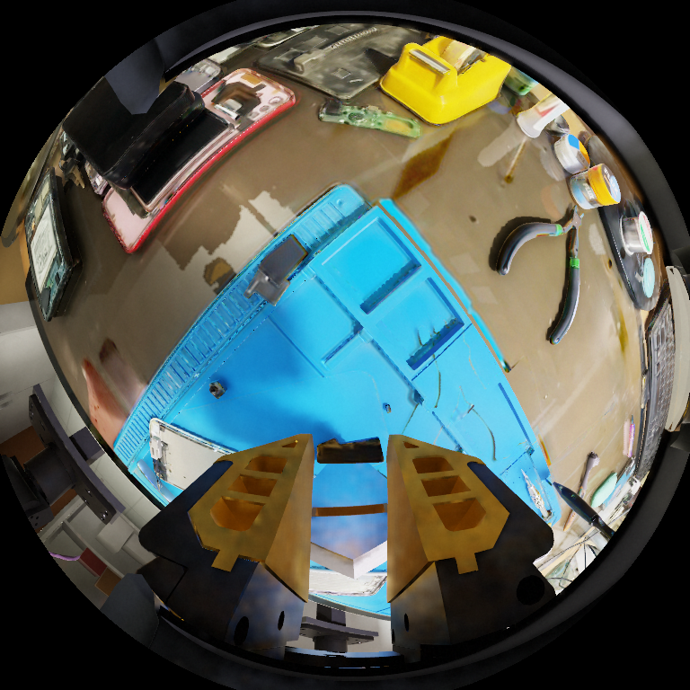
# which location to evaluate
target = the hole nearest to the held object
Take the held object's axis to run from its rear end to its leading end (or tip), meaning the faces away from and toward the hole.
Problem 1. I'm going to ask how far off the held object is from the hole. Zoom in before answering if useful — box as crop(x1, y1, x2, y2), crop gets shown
crop(310, 410, 430, 530)
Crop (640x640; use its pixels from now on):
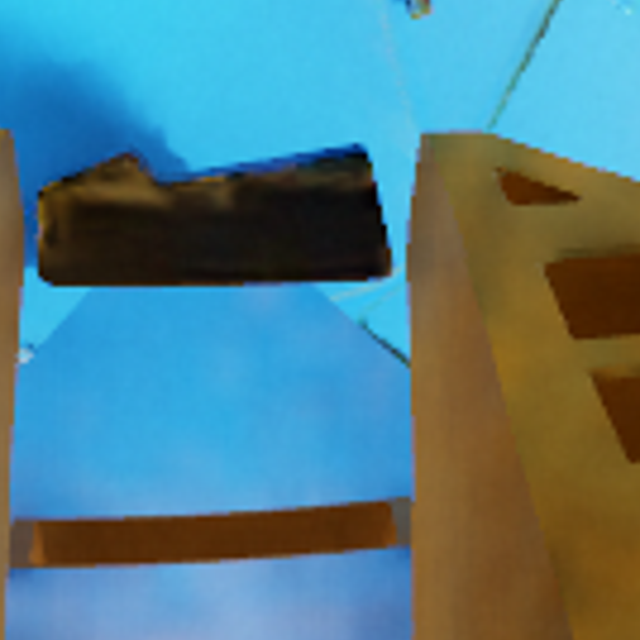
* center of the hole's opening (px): x=213, y=537
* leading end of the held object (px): x=216, y=281
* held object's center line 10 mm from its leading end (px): x=213, y=165
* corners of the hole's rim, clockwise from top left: x=33, y=520, x=390, y=500, x=399, y=544, x=29, y=565
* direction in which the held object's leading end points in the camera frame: [0.03, 1.00, 0.05]
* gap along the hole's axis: 24.5 mm
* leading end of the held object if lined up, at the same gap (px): x=201, y=323
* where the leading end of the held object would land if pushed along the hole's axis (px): x=226, y=494
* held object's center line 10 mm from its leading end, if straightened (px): x=211, y=175
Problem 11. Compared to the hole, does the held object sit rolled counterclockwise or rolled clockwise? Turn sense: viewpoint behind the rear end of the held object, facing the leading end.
clockwise
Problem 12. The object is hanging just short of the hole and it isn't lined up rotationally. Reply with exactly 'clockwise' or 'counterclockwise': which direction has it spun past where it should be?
clockwise
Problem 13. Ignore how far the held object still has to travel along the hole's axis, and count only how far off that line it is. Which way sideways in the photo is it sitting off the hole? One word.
right
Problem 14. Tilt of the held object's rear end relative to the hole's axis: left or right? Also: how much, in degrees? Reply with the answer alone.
right, 1 degree
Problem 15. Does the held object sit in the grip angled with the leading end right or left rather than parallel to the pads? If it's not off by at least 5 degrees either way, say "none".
none
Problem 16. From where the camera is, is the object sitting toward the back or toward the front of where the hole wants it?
back
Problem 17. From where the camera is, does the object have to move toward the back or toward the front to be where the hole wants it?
front
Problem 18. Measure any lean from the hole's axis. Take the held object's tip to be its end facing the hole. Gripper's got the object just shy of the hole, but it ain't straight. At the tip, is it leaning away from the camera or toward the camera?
Toward
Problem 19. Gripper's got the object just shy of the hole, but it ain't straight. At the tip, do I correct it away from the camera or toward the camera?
Away
